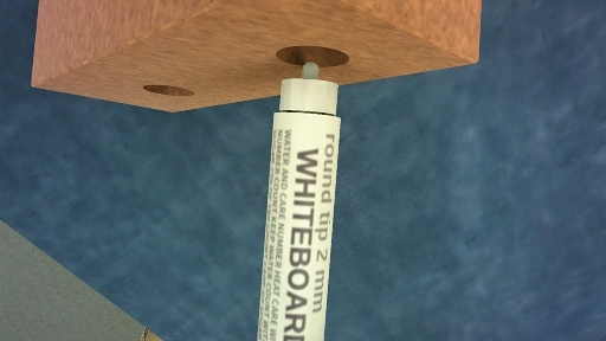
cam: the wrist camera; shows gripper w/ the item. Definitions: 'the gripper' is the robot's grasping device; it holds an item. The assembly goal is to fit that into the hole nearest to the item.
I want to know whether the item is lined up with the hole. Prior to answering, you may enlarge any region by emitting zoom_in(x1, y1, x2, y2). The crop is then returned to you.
zoom_in(180, 30, 490, 340)
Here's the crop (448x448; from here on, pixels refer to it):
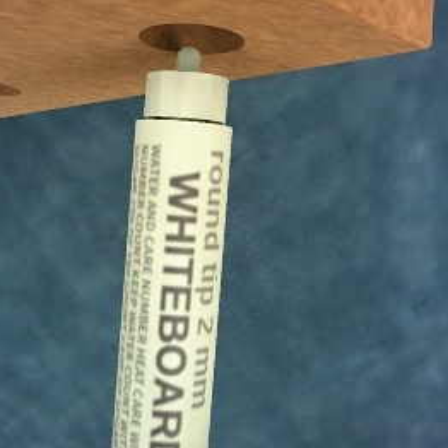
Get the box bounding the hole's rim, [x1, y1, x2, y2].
[138, 23, 245, 54]
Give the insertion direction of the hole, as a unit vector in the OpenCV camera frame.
[0.07, -1.00, 0.05]
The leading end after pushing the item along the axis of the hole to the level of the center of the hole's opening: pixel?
(190,44)
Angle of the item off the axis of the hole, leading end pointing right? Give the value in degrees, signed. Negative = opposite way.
+0.3
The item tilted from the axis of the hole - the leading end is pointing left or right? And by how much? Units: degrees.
0.3° right
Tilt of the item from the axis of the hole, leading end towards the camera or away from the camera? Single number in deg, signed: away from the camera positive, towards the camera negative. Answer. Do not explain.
-5.1
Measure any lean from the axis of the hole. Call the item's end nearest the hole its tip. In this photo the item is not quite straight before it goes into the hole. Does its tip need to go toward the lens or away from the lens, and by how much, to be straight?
Away from the lens, 5.1°
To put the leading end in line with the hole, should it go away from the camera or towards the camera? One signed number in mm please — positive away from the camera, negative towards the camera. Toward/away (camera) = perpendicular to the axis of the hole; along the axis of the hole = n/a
-2.9
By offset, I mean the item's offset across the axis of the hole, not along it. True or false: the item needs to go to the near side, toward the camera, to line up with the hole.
True
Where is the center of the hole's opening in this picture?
(191,40)
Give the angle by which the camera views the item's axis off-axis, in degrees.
79.6
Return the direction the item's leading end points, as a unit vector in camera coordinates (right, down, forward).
[0.07, -1.00, -0.04]
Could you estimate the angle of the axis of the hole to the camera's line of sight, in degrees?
74.0
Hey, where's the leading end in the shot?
(189,46)
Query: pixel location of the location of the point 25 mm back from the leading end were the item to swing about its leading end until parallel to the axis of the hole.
(179,196)
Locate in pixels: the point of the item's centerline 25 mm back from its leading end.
(178,196)
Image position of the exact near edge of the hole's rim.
(193,23)
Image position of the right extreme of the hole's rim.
(245,43)
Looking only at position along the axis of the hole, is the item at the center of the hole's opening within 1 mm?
yes
